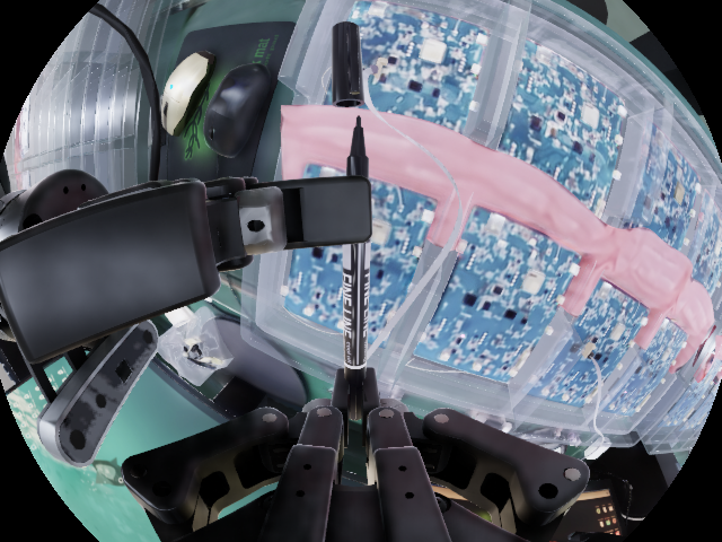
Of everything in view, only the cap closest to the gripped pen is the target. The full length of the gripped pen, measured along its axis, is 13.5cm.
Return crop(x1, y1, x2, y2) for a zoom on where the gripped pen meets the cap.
crop(290, 70, 410, 190)
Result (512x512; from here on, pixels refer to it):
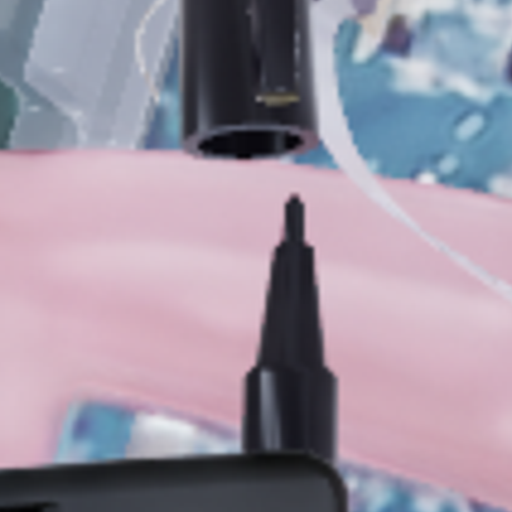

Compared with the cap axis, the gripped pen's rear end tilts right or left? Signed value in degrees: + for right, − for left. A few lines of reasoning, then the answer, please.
Leading end at [294, 194]
10 mm back along its center line: [292, 315]
If it were straight, that would be at [298, 315]
The difference has a component of 7.0 px left
At about 12.94 px/mm, that's 7.0 / 12.94 = 0.5 mm
Its rear end leans asin(0.5 / 10) = 3° that way, so its leading end points right
Answer: -3

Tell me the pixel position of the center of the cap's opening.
[250, 143]

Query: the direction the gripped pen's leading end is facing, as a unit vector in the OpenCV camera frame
[0.02, -0.94, -0.34]

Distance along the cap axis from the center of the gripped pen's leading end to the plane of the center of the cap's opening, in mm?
4.5 mm

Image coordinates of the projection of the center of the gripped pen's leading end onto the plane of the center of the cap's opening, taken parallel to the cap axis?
[292, 142]
